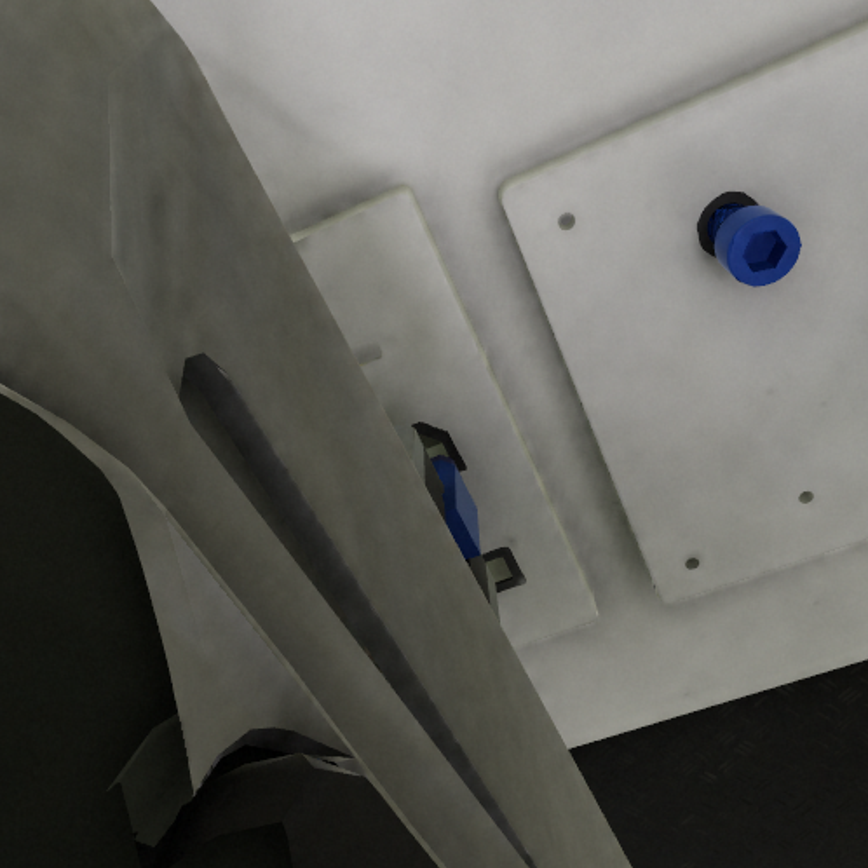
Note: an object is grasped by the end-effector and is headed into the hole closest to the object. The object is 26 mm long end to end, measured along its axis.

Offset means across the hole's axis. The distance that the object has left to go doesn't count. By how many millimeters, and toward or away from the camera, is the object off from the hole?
1.8 mm away from the camera.
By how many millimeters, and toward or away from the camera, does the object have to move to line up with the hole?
1.8 mm toward the camera.
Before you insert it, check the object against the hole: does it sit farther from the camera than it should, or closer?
Farther
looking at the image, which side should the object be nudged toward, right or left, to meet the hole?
left
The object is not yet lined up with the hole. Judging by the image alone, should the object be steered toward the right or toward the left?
Toward the left
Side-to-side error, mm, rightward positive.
3.6 mm
